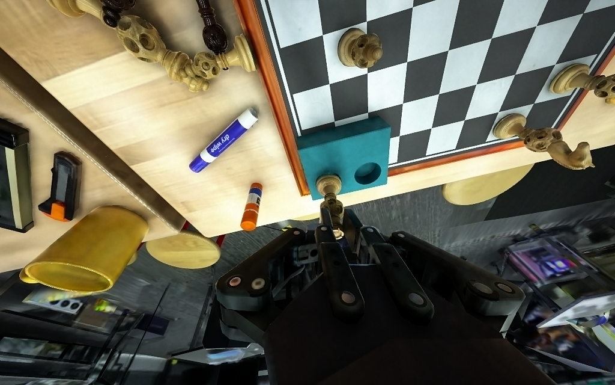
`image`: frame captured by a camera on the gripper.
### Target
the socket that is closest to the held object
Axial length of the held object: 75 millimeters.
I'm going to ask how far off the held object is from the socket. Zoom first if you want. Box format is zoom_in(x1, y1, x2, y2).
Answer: zoom_in(270, 150, 380, 260)
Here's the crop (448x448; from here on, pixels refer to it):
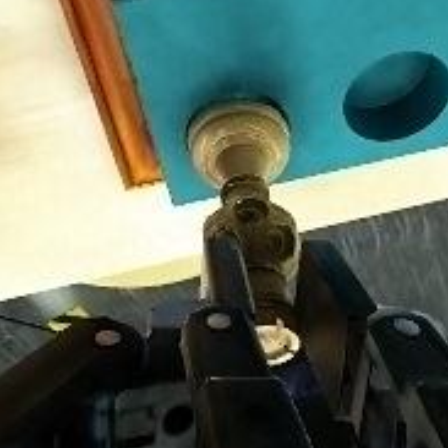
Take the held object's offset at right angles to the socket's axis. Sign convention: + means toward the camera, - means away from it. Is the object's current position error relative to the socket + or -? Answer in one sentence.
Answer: The error is +.
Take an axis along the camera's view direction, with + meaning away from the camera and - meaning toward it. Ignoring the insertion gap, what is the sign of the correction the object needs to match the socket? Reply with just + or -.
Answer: +
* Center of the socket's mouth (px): (236, 135)
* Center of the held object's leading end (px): (237, 138)
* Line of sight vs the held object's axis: 39 degrees
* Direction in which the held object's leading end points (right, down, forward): [0.00, -0.66, 0.75]
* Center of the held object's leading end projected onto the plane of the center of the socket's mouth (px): (233, 124)
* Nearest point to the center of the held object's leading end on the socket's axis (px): (240, 149)
